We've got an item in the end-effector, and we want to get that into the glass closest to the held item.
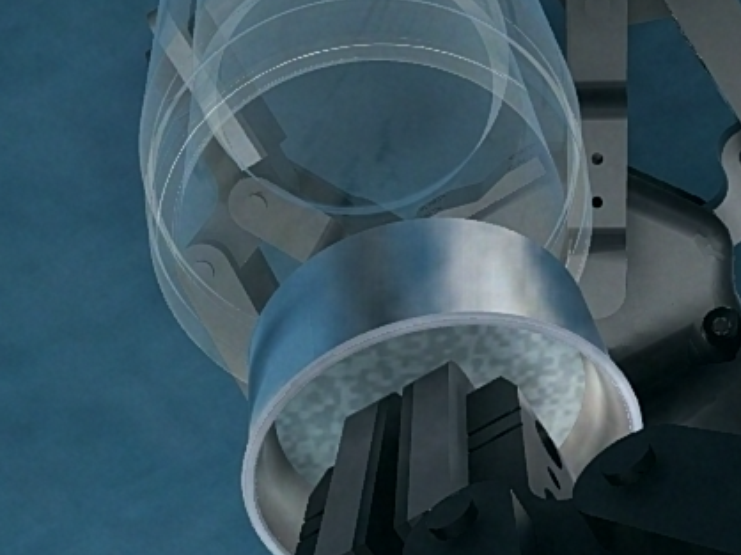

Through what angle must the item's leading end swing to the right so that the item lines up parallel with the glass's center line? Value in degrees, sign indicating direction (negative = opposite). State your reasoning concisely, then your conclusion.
Leading end at [421, 358]
10 mm back along its center line: [432, 408]
If it were straight, that would be at [428, 403]
The difference has a component of 3.4 px to the right
At about 7.59 px/mm, that's 3.4 / 7.59 = 0.4 mm
Its back end leans asin(0.4 / 10) = 2° that way, so its leading end points to the left
=> 2
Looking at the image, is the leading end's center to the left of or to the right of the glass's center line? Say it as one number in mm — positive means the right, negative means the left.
4.0
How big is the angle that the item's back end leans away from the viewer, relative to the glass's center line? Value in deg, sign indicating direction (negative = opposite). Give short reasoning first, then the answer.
If it were straight, the item would be seen about 37° from end-on
It's seen about 42° from end-on
Its back end leans 42 - 37 = 5° away from the viewer, so its leading end points toward the viewer
=> 5
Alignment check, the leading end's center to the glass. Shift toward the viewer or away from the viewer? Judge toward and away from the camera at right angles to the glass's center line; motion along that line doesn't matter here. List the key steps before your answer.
Leading end at [421, 358], glass at [376, 242]
Gap along the axis ≈ 11.3 mm
Pushed straight in, it lands at [414, 311]
Its miss has a component of 73.5 px away from the viewer
Scale that way ≈ 5.9 px/mm
Offset = 73.5 / 5.9 = 12.5 mm
=> Toward
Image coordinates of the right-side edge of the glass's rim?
[569, 216]
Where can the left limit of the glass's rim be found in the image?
[180, 269]
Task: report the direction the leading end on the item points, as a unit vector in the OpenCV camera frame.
[-0.17, -0.64, 0.75]
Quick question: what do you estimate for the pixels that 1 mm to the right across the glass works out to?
7.2
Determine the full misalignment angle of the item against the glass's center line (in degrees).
6
